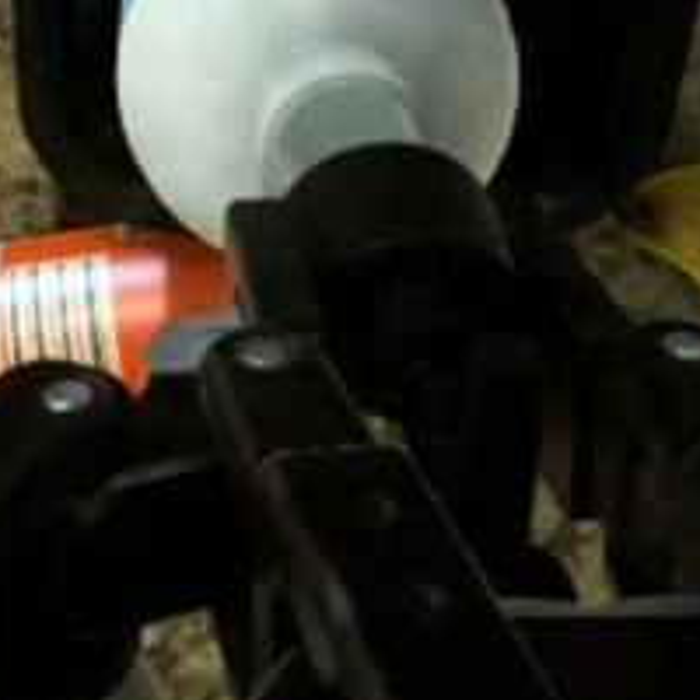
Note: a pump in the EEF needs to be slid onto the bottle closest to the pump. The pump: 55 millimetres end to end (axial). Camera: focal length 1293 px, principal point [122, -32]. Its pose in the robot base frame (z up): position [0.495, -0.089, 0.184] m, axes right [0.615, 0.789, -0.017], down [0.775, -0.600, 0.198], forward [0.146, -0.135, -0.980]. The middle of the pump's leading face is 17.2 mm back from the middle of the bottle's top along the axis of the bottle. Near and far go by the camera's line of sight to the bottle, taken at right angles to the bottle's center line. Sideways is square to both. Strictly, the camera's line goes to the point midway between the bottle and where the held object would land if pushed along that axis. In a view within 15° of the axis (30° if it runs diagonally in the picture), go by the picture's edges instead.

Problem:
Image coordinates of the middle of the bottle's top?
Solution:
[348, 154]

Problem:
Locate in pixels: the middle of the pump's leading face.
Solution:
[380, 227]

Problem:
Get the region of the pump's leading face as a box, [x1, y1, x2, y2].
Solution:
[271, 138, 490, 308]

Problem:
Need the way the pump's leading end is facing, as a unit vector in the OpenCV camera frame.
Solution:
[-0.01, -0.48, 0.88]

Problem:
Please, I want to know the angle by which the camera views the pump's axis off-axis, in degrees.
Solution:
41

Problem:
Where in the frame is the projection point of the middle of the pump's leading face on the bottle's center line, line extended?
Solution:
[369, 201]

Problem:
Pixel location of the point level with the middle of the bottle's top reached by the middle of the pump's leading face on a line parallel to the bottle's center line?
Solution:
[358, 178]

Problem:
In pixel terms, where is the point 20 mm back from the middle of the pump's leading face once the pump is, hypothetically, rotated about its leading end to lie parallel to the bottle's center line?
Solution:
[412, 297]

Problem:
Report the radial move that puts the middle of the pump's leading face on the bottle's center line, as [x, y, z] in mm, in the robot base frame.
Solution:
[-3.8, 0.9, 0.0]

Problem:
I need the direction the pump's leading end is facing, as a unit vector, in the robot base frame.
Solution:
[-0.25, 0.16, -0.96]

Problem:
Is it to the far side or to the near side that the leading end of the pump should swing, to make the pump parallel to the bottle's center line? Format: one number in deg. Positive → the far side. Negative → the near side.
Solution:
16

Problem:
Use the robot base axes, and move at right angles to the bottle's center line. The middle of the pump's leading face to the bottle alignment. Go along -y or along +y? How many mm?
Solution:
0.9 mm +y

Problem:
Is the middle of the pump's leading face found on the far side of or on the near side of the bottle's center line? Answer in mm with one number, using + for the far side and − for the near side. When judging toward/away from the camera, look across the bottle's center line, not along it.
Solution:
3.9
